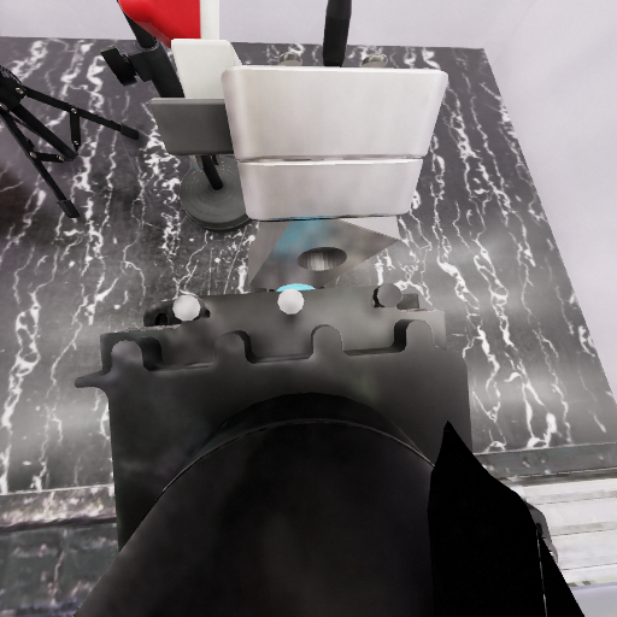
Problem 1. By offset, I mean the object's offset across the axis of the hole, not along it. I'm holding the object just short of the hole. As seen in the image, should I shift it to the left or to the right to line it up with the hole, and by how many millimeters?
To the right, 24.0 mm
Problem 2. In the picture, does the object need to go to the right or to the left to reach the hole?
It needs to go to the right.
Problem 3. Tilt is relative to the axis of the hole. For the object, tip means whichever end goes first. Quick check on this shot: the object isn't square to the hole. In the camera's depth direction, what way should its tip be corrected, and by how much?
Toward the camera, 7.6°
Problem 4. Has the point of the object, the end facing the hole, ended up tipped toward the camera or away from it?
Away from it
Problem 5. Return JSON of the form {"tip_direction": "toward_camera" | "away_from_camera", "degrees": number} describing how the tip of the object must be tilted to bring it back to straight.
{"tip_direction": "toward_camera", "degrees": 7.6}
